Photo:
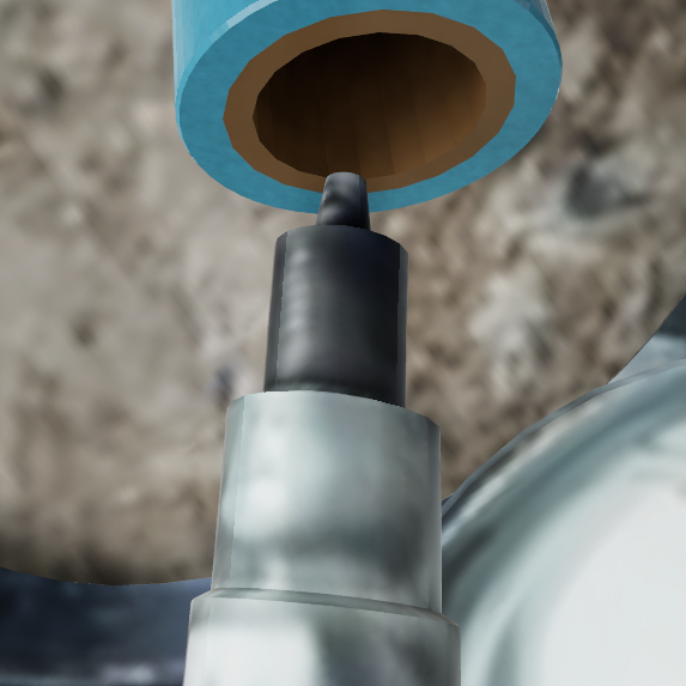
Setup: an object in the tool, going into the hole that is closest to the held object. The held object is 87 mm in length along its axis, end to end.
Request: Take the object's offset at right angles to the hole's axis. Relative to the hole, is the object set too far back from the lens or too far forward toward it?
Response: Too far back from the lens, 2.8 mm.
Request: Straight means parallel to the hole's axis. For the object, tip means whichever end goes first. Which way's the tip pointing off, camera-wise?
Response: Toward the camera.
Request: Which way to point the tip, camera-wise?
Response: Away from the camera.
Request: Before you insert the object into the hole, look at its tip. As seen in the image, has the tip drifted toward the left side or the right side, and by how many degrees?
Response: The right side, 9 degrees
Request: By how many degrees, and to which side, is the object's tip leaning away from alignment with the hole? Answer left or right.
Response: 9 degrees, right
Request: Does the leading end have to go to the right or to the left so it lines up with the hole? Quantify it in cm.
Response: 0.32 cm right
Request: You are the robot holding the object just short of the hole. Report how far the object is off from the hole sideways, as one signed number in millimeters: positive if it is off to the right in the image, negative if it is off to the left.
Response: -3.2 mm
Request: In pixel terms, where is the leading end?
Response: [345, 181]
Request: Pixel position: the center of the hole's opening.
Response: [369, 112]
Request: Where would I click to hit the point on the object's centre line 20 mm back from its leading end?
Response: [336, 382]
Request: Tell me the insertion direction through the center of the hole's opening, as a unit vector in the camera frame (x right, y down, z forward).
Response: [-0.09, -0.85, 0.53]
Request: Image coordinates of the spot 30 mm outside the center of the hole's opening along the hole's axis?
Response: [416, 405]
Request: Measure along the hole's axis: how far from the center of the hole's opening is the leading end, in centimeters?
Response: 0.55 cm
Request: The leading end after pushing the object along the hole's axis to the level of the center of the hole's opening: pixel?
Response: [339, 134]
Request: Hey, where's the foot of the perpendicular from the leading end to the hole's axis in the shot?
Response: [377, 159]
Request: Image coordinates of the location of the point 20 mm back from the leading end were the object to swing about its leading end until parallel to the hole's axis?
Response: [372, 373]
